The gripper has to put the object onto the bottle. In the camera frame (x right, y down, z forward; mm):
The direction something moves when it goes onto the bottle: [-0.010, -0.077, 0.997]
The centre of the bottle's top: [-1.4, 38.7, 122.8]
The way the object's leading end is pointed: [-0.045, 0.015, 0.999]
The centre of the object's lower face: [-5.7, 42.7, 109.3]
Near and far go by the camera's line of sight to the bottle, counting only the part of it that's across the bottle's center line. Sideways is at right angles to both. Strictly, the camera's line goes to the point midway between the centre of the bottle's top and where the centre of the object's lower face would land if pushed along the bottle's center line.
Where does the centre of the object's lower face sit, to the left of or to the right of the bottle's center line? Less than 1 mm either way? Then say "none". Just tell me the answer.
Left

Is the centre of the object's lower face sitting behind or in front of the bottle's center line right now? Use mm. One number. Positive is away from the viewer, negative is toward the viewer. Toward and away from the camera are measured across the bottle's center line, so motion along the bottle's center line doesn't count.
3

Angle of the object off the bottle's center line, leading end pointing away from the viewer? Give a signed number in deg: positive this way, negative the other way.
5

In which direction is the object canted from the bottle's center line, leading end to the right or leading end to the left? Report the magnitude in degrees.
Left, 2°
